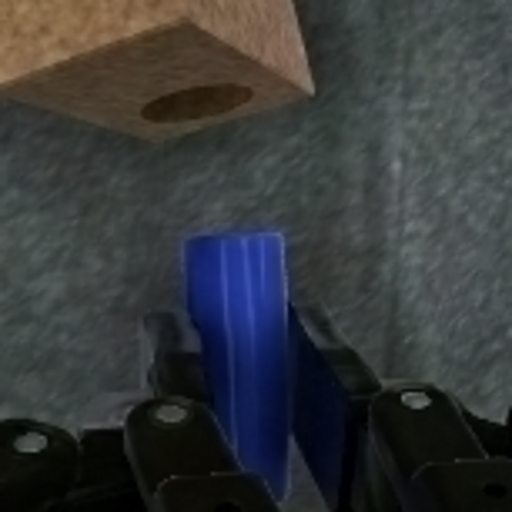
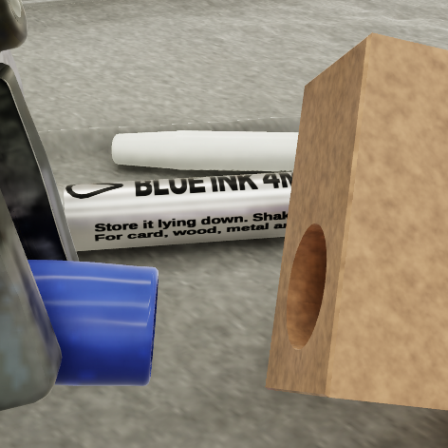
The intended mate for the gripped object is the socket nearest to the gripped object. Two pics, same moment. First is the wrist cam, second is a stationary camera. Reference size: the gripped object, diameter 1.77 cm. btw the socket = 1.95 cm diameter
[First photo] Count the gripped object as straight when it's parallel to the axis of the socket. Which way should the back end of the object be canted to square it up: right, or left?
It should be canted right.
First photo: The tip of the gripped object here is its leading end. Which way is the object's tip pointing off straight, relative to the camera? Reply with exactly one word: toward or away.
toward
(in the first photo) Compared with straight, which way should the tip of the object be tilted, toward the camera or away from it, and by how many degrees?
Away from the camera, 8°
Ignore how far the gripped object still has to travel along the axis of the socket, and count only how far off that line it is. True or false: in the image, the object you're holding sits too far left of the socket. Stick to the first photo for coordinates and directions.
False
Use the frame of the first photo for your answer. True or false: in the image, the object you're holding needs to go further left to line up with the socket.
True
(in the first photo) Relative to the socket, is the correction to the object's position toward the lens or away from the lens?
Toward the lens
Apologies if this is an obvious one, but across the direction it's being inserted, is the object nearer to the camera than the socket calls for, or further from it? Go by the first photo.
further
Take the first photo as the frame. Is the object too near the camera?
No
